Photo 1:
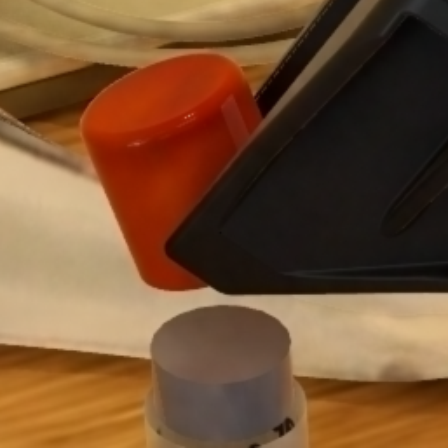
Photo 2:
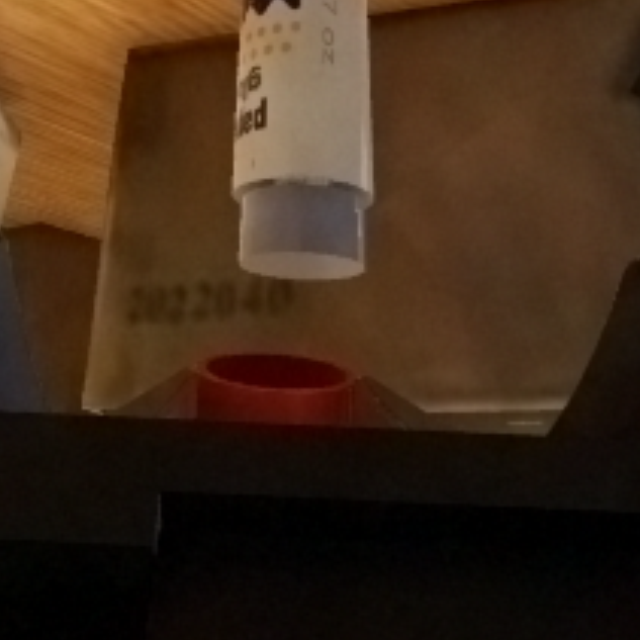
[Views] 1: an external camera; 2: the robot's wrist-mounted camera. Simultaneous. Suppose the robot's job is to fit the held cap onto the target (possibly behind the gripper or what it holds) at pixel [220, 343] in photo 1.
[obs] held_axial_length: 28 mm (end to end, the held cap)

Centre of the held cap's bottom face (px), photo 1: [221, 244]
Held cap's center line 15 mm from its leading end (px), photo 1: [187, 161]
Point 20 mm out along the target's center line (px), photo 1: [214, 234]
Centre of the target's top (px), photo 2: [301, 266]
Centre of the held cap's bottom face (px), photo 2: [276, 370]
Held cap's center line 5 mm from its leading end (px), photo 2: [274, 404]
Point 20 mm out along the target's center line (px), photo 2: [298, 399]
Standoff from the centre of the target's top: 16 mm
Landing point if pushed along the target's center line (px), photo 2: [280, 265]
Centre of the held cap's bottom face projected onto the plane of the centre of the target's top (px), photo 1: [226, 330]
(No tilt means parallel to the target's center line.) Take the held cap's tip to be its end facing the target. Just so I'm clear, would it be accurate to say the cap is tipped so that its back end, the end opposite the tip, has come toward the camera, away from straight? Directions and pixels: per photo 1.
No
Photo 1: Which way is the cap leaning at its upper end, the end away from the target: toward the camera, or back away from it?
Back away from it
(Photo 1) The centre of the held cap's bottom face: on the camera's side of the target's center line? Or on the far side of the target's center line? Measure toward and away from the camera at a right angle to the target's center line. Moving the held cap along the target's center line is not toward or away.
Far side
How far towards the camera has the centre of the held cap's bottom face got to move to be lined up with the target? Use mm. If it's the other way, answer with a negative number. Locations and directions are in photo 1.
3
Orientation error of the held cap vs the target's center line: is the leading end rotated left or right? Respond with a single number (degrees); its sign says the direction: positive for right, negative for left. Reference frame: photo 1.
17
